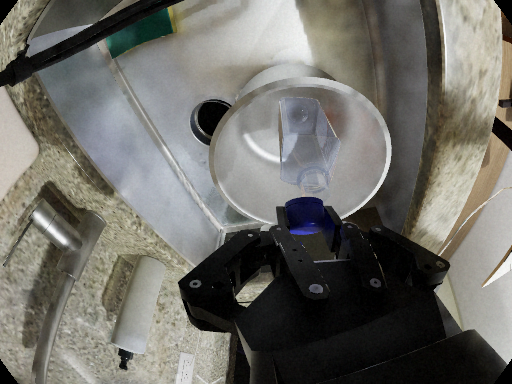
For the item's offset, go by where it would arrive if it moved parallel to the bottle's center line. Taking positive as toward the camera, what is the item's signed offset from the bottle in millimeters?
+5.2 mm
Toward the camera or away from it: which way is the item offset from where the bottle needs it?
Toward
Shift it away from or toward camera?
Away
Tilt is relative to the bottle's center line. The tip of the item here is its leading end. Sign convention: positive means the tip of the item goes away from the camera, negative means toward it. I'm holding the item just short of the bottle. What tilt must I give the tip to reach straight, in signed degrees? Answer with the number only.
21
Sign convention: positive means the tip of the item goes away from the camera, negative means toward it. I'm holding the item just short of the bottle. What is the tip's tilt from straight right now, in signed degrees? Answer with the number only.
-21
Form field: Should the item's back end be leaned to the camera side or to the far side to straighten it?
The back end should be leaned 21° to the camera side.
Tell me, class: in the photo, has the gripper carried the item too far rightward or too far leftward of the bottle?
It has carried it too far leftward.
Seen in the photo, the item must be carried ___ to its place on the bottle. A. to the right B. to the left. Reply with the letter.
A
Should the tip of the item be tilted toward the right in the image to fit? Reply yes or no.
no
